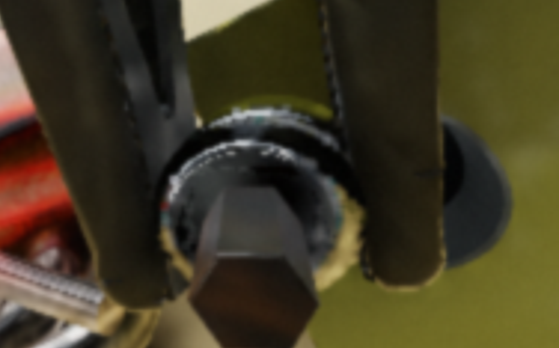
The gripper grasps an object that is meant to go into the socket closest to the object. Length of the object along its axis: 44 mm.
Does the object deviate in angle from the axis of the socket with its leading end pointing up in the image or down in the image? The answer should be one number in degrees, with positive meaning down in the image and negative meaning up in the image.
-1
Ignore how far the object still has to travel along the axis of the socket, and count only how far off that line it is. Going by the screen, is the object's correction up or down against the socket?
The correction is down on the screen.
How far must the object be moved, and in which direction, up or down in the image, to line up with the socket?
3.4 mm down
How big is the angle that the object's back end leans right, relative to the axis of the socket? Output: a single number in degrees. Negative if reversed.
-1
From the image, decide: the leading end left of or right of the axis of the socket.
left
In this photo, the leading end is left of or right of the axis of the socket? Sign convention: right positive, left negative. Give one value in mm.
-12.7
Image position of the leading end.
(279, 177)
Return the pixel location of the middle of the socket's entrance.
(412, 192)
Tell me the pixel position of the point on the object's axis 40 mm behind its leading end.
(250, 290)
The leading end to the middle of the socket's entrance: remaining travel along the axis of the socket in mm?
Hard to tell when looking along the axis: roughly 9 to 21 mm. A side view would settle it.
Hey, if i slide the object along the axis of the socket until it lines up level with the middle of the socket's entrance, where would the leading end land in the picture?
(282, 154)
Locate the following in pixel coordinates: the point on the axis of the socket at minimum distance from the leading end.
(432, 222)
